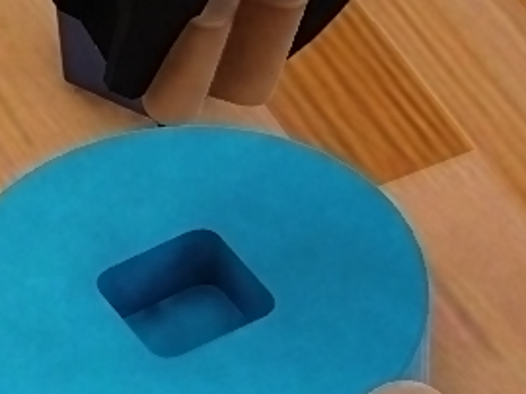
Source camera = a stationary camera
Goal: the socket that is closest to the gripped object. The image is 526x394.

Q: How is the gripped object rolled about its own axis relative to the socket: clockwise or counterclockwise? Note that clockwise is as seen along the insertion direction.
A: counterclockwise
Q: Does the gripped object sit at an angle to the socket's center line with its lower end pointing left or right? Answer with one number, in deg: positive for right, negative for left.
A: -17
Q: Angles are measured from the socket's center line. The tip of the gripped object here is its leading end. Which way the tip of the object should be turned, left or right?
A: It should be turned to the right.
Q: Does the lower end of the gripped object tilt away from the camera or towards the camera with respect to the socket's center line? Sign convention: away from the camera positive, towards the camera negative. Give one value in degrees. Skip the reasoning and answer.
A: 1
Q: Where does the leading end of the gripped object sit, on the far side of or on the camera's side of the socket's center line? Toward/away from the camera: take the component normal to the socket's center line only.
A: far side
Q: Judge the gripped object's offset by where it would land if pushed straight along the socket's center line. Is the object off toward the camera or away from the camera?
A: away from the camera
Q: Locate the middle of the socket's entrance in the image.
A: (185, 292)
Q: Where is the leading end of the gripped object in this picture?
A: (182, 66)
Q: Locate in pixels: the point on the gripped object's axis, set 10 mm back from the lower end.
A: (196, 25)
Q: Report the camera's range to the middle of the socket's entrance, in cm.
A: 71.9 cm
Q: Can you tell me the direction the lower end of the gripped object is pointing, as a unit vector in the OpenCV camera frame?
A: [-0.25, 0.64, 0.73]
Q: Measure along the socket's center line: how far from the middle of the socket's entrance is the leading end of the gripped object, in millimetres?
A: 52.6 mm
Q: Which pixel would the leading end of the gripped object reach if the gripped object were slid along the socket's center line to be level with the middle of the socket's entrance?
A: (195, 273)
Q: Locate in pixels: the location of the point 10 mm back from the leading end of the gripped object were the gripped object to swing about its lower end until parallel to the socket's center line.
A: (179, 24)
